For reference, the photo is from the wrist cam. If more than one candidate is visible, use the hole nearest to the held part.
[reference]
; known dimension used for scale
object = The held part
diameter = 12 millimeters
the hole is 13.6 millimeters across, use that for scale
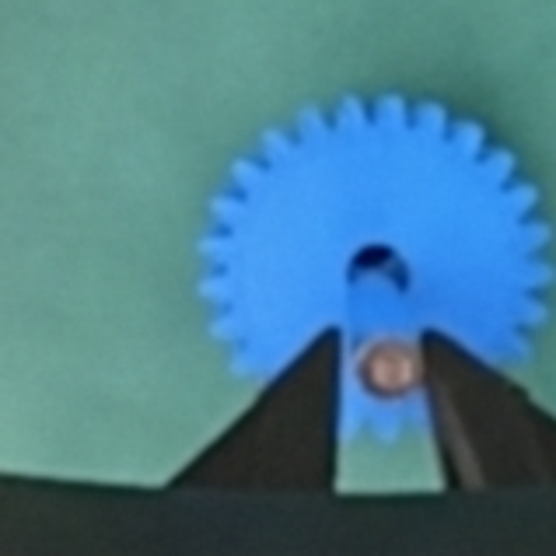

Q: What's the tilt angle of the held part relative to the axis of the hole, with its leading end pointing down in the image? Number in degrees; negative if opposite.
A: -1.2

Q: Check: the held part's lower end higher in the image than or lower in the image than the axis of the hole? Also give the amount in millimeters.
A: 3.5 mm lower

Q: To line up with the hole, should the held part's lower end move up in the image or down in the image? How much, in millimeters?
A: 3.5 mm up

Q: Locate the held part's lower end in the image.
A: (373, 301)

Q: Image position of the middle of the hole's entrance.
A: (378, 274)

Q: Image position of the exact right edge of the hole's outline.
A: (408, 274)

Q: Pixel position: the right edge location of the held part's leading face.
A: (401, 300)

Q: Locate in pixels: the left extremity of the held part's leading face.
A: (344, 301)

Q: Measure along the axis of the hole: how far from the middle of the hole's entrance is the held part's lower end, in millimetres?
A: Hard to tell when looking along the axis: roughly 6 to 29 mm. A side view would settle it.

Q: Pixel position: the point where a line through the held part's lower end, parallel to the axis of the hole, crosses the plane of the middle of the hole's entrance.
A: (370, 289)
